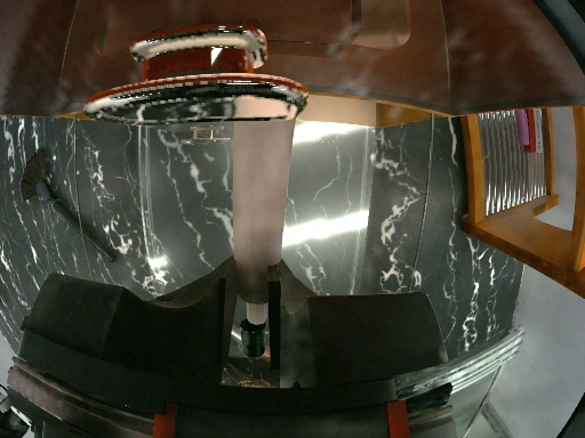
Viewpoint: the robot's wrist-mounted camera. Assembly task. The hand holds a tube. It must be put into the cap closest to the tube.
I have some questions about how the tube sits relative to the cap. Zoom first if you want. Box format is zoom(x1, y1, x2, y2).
zoom(190, 230, 310, 350)
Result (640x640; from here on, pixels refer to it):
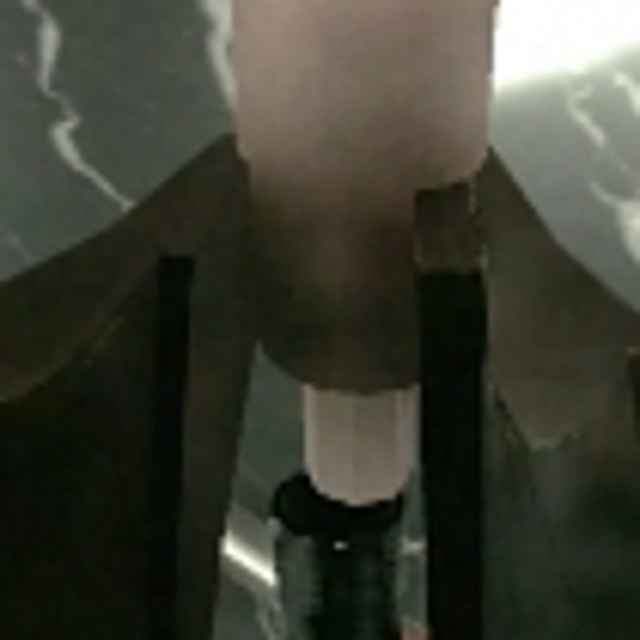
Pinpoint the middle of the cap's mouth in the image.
(338, 502)
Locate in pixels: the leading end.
(358, 467)
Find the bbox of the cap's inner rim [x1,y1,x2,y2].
[282, 469, 394, 536]
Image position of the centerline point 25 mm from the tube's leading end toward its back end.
(358, 314)
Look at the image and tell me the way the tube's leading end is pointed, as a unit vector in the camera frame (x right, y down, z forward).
[-0.08, 0.91, 0.40]
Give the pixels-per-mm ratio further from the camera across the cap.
4.6
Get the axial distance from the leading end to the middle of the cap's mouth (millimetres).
8
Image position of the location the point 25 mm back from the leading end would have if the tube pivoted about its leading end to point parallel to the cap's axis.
(359, 292)
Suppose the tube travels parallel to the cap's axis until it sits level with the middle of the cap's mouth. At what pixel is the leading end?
(358, 517)
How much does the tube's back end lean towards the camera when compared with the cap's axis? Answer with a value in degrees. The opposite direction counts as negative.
10.4
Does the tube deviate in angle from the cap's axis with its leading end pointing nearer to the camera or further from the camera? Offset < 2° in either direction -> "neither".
further
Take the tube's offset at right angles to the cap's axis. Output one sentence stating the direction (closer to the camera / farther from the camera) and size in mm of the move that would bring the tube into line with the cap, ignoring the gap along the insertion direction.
Move it 3 mm farther from the camera.
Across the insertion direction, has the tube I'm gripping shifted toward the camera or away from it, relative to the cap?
It has shifted toward the camera.
